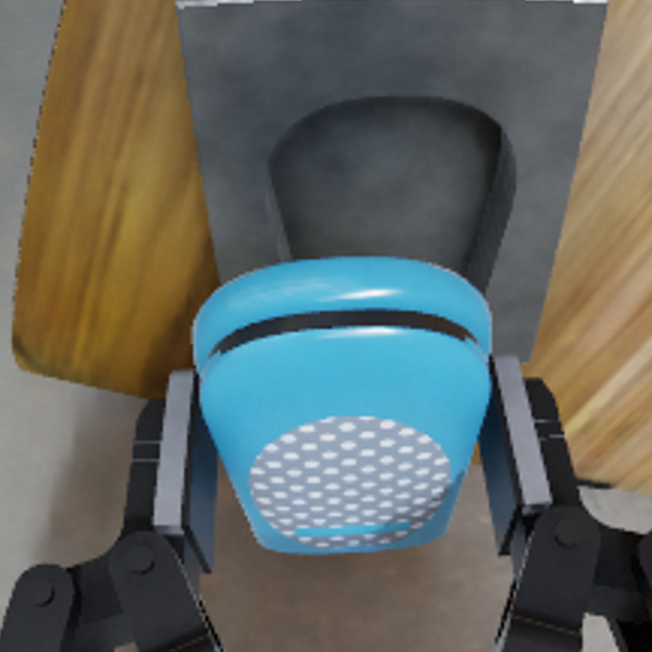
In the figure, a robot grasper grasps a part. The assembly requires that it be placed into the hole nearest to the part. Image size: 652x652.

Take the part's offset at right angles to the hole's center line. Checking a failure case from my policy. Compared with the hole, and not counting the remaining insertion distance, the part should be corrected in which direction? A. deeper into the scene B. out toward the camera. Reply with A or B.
B
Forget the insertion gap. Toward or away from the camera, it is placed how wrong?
Too far away from the camera
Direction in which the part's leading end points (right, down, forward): [-0.08, -0.86, 0.50]
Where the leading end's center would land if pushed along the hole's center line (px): x=334, y=247
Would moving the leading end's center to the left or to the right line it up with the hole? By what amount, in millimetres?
14 mm right
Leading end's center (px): x=342, y=365
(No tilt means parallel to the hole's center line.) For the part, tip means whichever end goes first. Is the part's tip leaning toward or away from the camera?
It's leaning toward the camera.
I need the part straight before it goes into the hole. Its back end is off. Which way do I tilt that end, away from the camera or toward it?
Toward the camera.
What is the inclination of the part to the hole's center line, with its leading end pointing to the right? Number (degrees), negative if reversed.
1
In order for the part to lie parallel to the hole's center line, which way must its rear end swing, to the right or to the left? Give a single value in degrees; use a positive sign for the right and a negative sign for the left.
1
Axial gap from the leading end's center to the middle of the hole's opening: 39 mm
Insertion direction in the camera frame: [-0.10, -0.76, 0.64]
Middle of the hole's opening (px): x=391, y=232
